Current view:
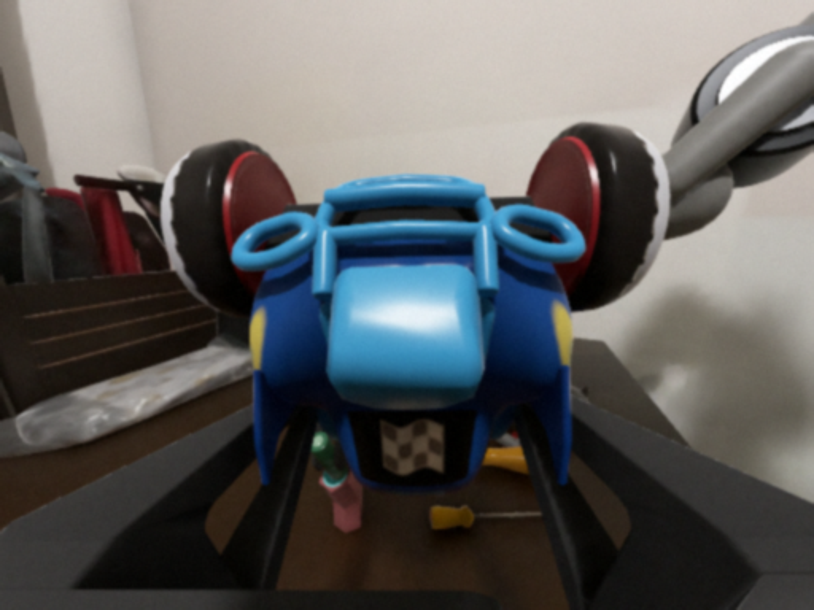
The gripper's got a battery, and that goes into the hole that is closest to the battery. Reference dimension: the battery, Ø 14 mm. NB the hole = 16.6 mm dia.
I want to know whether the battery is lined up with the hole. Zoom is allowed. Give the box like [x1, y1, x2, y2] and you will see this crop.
[250, 390, 410, 550]
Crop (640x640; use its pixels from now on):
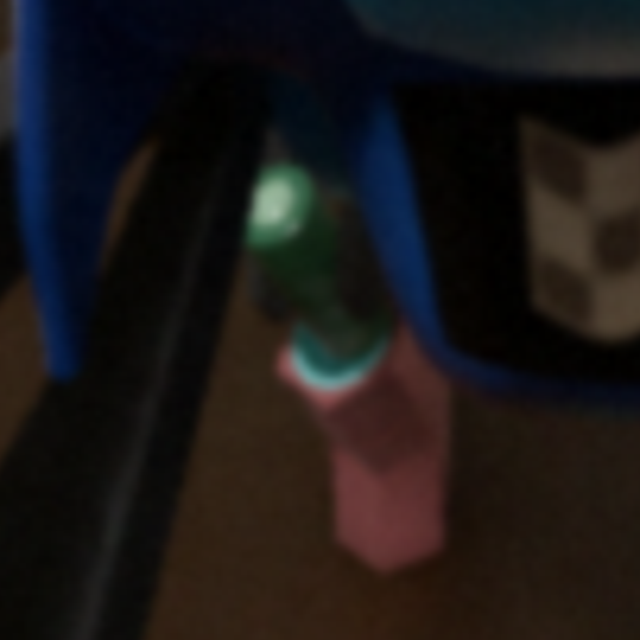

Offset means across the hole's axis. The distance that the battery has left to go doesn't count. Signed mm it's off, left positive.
-3.4 mm

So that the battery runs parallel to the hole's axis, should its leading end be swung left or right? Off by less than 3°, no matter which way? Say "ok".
ok

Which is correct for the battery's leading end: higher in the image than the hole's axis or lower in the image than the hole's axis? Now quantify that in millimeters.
higher, 0.5 mm

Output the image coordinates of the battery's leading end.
[355, 323]

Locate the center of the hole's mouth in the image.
[341, 331]

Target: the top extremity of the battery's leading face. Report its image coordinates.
[361, 285]

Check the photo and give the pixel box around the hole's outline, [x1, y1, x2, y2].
[300, 287, 383, 377]

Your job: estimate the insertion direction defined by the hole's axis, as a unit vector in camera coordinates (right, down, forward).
[0.14, 0.78, 0.61]

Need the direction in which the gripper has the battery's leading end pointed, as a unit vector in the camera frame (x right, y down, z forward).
[0.14, 0.77, 0.62]

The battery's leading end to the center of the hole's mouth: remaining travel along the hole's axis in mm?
2.1 mm

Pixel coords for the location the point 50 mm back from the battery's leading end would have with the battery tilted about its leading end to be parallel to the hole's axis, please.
[272, 196]

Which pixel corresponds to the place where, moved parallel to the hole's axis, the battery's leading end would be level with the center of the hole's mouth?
[358, 327]

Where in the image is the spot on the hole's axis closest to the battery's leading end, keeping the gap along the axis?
[338, 326]
